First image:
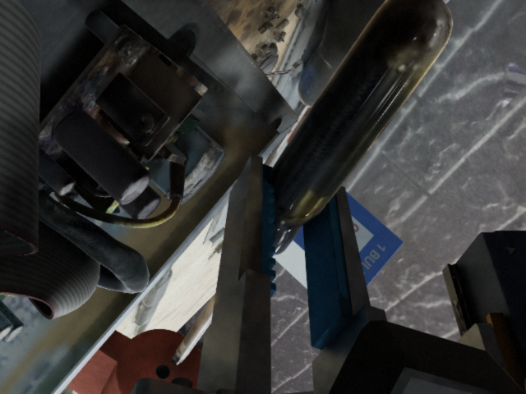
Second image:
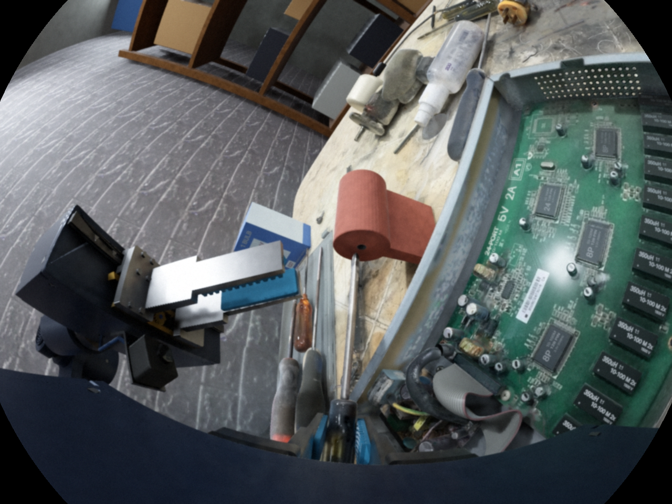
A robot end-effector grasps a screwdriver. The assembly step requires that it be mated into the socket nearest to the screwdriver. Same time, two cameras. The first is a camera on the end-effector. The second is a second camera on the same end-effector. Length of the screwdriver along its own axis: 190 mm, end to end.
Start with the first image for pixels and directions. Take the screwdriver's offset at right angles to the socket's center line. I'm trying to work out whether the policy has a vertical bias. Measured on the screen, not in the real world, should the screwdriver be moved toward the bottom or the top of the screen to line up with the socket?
Bottom
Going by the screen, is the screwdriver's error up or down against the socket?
The error is up on the screen.
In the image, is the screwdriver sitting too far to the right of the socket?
Yes
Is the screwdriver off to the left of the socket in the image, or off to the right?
It's off to the right.
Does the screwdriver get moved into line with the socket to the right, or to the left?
left
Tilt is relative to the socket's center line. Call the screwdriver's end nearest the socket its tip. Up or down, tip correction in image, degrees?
Up 4°
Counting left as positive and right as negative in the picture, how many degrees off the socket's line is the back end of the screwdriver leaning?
-2°
